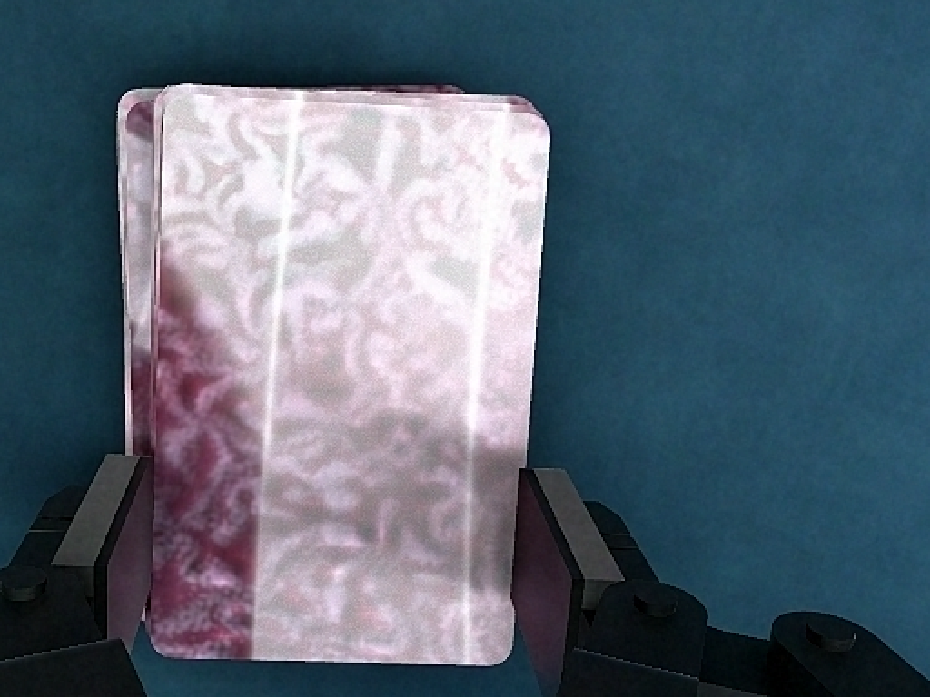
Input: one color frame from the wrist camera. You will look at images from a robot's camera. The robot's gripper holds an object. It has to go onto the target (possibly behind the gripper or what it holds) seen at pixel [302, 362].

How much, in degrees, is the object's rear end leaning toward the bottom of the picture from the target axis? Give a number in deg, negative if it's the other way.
0
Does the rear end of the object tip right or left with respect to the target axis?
left
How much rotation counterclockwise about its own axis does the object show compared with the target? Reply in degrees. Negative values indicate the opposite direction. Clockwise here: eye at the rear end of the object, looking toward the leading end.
-1
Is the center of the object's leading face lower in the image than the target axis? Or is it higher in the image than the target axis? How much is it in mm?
0.5 mm higher
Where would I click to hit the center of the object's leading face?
(338, 375)
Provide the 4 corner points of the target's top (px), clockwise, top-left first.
(115, 86), (481, 93), (467, 606), (127, 628)
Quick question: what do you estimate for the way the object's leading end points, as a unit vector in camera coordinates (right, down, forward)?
[-0.05, -0.14, 0.99]
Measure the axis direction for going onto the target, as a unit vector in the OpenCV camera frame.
[-0.17, -0.14, 0.97]
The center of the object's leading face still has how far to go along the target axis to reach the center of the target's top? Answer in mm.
Hard to tell when looking along the axis: about 10 to 29 mm. A side view would settle it.
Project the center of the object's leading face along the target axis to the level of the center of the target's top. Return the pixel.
(328, 358)
